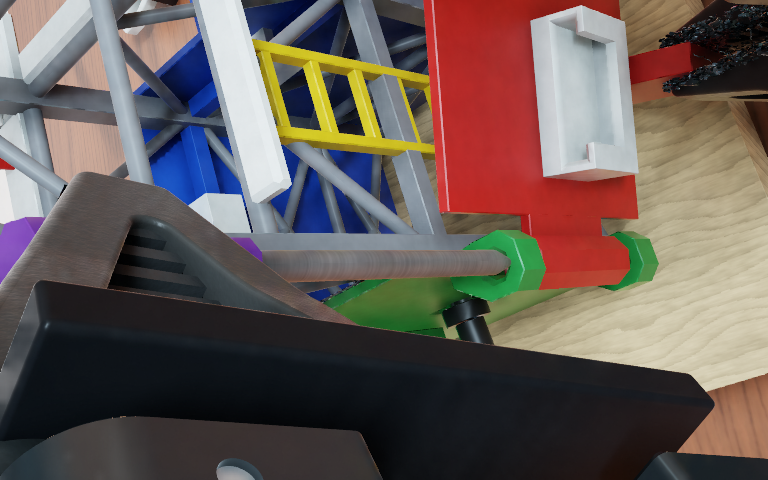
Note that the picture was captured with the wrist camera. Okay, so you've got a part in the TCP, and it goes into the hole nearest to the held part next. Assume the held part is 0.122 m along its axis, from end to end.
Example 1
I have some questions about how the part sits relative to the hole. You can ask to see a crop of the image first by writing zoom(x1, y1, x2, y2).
zoom(420, 220, 560, 360)
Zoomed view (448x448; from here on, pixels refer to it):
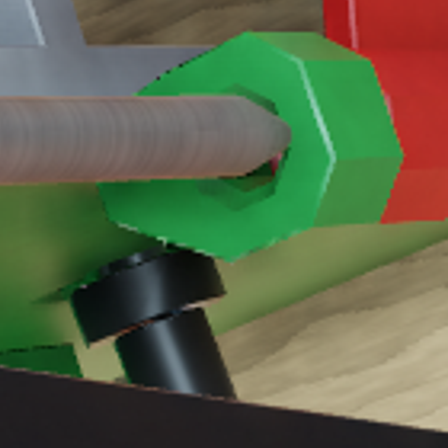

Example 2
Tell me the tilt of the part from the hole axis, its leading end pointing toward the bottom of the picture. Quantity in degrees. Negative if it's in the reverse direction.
0

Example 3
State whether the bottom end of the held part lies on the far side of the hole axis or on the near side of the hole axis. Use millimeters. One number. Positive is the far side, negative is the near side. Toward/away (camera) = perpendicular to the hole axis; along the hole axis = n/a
-5
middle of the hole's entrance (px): (236, 147)
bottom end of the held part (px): (281, 135)
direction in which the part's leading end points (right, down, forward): [0.68, 0.01, 0.73]
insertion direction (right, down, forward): [0.67, 0.00, 0.74]
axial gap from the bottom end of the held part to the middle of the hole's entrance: 1 mm
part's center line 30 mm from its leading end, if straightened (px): (30, 143)
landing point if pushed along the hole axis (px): (287, 134)
